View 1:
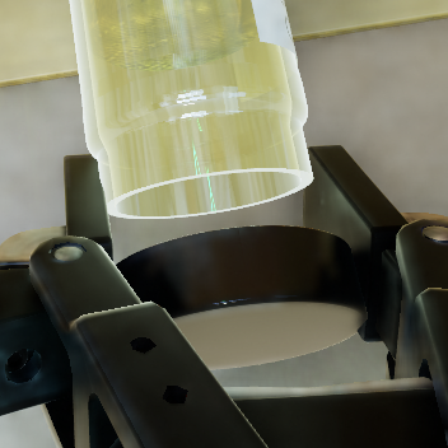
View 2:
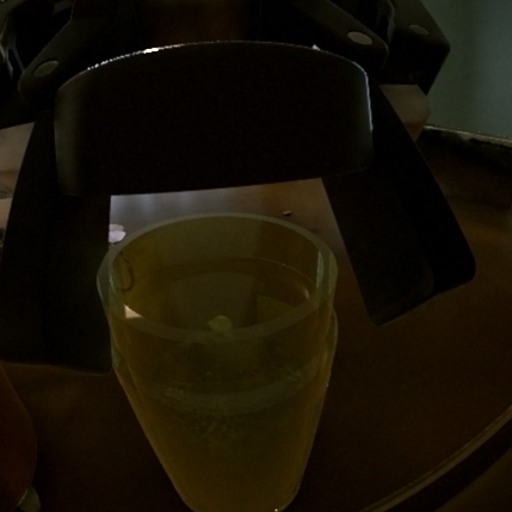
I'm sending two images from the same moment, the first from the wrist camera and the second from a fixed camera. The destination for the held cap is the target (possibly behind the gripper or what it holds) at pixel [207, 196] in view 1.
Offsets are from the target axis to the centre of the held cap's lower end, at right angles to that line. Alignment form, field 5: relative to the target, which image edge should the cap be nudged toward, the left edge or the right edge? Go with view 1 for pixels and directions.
Left edge

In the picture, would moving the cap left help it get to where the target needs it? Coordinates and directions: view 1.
Yes

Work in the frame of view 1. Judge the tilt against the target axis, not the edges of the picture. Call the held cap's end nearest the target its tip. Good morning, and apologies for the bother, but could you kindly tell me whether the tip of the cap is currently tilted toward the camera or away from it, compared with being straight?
Away

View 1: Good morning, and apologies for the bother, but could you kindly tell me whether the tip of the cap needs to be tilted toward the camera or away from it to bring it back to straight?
Toward

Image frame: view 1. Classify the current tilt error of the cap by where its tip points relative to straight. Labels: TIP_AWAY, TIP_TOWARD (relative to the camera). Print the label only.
TIP_AWAY
